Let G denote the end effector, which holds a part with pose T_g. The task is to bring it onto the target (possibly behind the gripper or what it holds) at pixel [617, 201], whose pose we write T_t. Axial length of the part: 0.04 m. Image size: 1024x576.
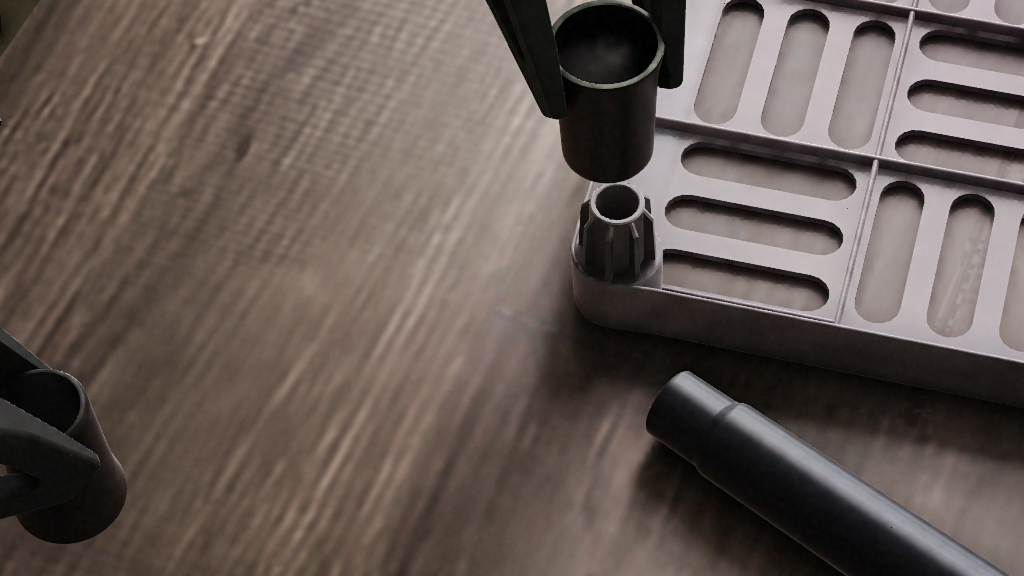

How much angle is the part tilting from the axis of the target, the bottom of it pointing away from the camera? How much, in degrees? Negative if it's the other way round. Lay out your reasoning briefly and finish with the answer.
If it were straight, the part would be seen about 40° from end-on
It's seen about 39° from end-on
Its upper end leans 40 - 39 = 1° toward the camera, so its bottom points away from the camera
So: 1
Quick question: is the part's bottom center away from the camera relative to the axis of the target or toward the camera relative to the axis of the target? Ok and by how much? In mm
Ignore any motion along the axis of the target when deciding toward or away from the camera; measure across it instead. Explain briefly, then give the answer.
Bottom at [607, 150], target at [617, 201]
Gap along the axis ≈ 30.3 mm
Pushed straight on, it lands at [608, 225]
Its miss has a component of 23.8 px toward the camera
Scale that way ≈ 3.06 px/mm
Offset = 23.8 / 3.06 = 7.8 mm
So: toward, 7.8 mm
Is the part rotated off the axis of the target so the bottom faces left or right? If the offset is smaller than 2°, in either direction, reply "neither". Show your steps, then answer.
Bottom at [607, 150]
30 mm back along its center line: [606, 70]
If it were straight, that would be at [607, 69]
The difference has a component of 1.5 px left
At about 4.22 px/mm, that's 1.5 / 4.22 = 0.4 mm
Its upper end leans asin(0.4 / 30) = 1° that way, so its bottom points right
So: neither
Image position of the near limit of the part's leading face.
[607, 186]
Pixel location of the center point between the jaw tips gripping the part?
[613, 102]
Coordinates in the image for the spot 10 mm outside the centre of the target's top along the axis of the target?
[617, 177]
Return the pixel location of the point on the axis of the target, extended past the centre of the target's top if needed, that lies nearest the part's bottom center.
[617, 125]
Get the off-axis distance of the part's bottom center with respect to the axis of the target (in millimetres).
8.1 mm
